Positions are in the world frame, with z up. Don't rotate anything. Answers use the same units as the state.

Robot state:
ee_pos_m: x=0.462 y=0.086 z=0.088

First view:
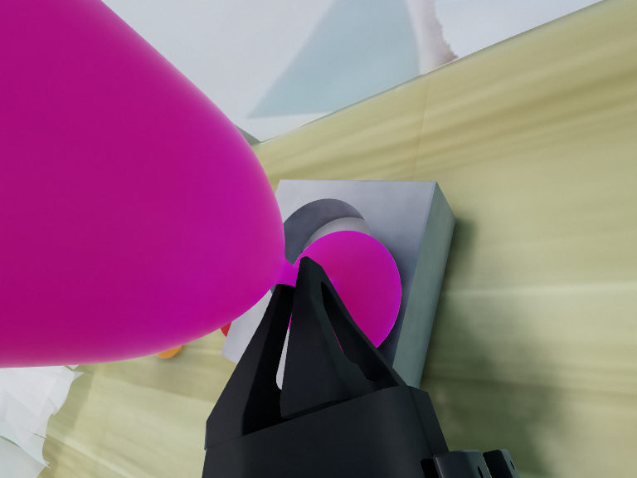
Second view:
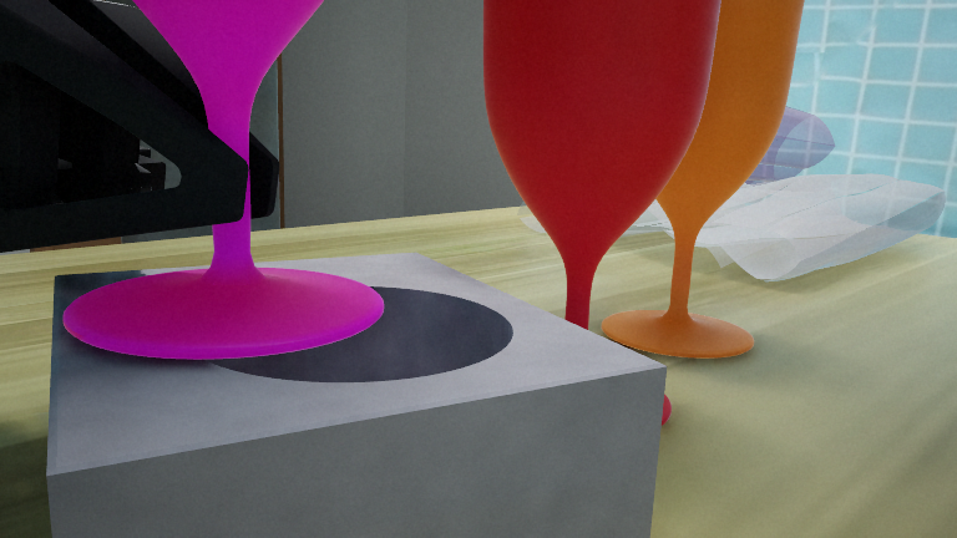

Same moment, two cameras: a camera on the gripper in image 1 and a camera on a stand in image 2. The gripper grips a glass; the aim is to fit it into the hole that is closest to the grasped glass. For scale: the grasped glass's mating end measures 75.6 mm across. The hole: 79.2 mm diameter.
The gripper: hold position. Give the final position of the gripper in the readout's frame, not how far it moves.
x=0.462 y=0.086 z=0.088
